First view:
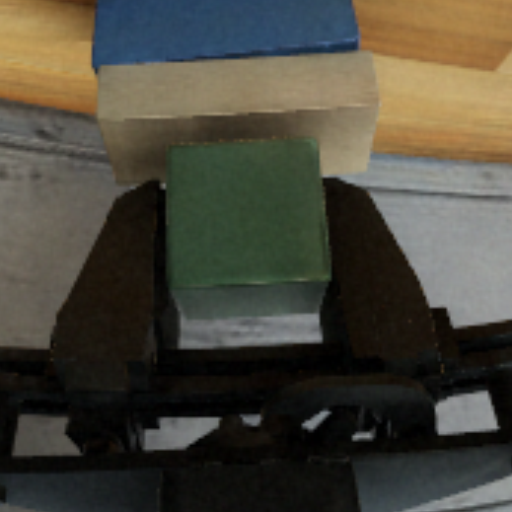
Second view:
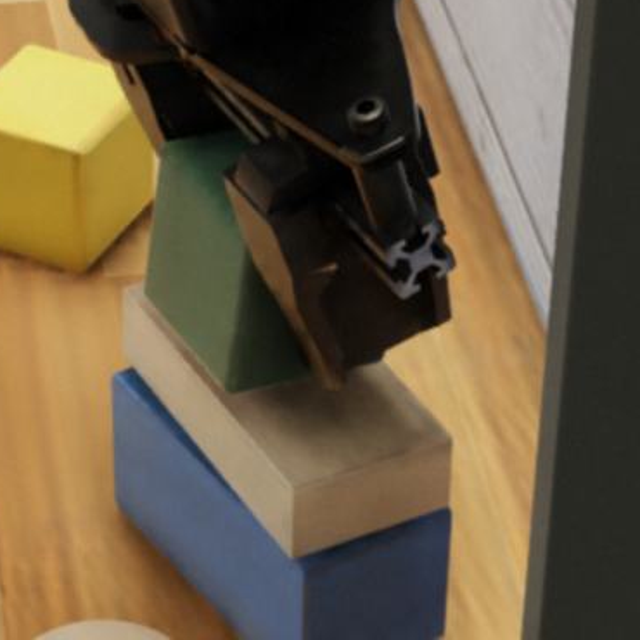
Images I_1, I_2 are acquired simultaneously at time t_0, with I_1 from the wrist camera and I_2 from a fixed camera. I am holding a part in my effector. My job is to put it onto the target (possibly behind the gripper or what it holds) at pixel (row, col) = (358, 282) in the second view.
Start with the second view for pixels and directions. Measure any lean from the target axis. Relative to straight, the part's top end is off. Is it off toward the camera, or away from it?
away

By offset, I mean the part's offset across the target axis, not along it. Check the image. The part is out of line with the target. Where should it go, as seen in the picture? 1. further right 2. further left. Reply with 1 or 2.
1

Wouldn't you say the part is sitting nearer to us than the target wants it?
Yes

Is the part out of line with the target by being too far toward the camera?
Yes

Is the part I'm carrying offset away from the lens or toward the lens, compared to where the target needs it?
It's offset toward the lens.

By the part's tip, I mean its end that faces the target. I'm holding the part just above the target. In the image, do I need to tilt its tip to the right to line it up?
Yes
